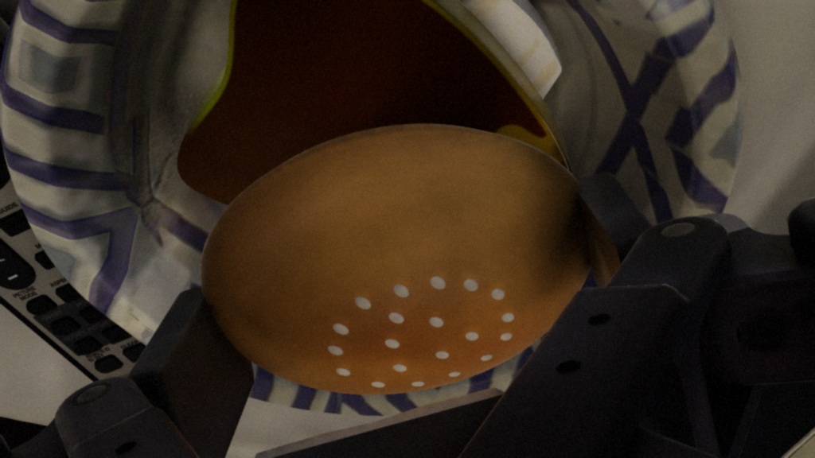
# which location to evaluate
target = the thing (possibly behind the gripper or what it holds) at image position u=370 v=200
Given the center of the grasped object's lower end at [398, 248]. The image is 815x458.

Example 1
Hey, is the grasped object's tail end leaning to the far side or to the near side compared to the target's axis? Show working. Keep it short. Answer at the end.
If it were straight, the grasped object would be seen about 43° from end-on
It's seen about 52° from end-on
Its tail end leans 52 - 43 = 9° to the far side, so its leading end points to the near side
Answer: Far side
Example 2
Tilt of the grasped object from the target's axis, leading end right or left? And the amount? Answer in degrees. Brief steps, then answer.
Leading end at [398, 248]
20 mm back along its center line: [415, 335]
If it were straight, that would be at [397, 325]
The difference has a component of 18.5 px right
At about 5.68 px/mm, that's 18.5 / 5.68 = 3.3 mm
Its tail end leans asin(3.3 / 20) = 9° that way, so its leading end points left
Answer: Left, 9°
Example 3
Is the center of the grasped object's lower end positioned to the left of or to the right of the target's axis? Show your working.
Leading end at [398, 248], target at [370, 200]
Gap along the axis ≈ 17.0 mm
Pushed straight in, it lands at [398, 192]
Its miss has a component of 28.3 px right
Scale that way ≈ 4.82 px/mm
Offset = 28.3 / 4.82 = 5.9 mm
Answer: Right
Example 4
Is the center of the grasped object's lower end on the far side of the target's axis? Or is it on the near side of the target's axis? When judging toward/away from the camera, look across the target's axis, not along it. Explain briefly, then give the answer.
Leading end at [398, 248], target at [370, 200]
Gap along the axis ≈ 17.0 mm
Pushed straight in, it lands at [398, 192]
Its miss has a component of 8.7 px to the near side
Scale that way ≈ 3.73 px/mm
Offset = 8.7 / 3.73 = 2.3 mm
Answer: Near side
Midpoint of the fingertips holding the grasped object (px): [406, 268]
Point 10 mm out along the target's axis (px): [368, 232]
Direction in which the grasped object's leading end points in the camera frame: [-0.16, -0.76, 0.63]
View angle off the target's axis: 40°
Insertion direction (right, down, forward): [0.00, -0.66, 0.75]
